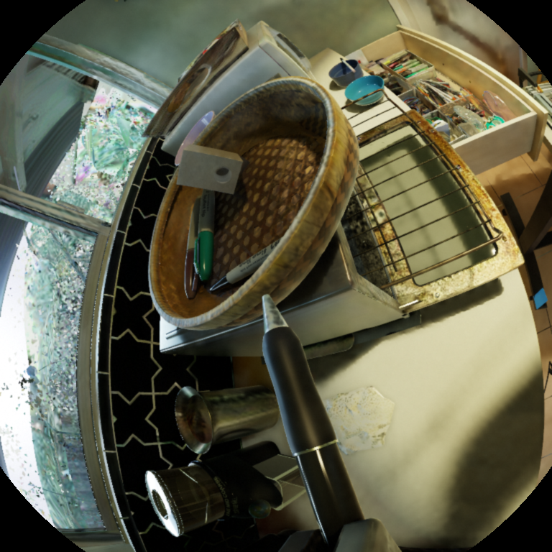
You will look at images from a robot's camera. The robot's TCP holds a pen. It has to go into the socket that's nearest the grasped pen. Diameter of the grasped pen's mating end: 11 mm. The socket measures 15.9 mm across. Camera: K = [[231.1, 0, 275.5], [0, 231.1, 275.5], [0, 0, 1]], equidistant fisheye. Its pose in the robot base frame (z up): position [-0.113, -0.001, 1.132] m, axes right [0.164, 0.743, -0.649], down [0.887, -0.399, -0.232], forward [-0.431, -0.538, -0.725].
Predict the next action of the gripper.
Tilt the pen's back end 7° toward the top of the picture, pivoting on its leading end. Move the pen 7.1 mm to the left and 4.7 mm toward the top of the picture. Then slide it straight in.
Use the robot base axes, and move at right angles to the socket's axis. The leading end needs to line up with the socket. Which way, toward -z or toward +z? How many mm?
+z, 8.1 mm
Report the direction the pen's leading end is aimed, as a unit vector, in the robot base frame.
[-0.95, -0.28, -0.16]
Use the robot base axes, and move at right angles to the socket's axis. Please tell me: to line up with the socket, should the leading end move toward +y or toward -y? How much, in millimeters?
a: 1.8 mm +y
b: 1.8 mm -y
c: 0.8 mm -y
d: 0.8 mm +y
b
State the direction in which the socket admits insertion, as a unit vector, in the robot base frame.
[-0.90, -0.35, -0.26]
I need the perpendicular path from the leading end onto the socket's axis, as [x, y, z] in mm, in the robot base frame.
[-1.6, -1.8, 8.1]
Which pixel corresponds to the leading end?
[266, 296]
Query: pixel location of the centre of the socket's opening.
[222, 175]
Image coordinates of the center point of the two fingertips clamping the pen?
[352, 548]
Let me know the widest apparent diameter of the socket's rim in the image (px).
18 px
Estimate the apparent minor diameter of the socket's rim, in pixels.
16 px
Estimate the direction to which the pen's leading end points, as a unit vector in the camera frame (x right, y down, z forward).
[-0.26, -0.69, 0.68]
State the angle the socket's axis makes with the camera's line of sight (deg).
13°
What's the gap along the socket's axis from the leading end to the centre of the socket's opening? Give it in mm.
Unclear when looking along the axis: roughly 143 to 165 mm. A look from the side would help.
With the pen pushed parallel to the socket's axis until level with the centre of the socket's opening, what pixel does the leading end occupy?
[231, 179]
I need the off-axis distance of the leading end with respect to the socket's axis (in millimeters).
8.5 mm
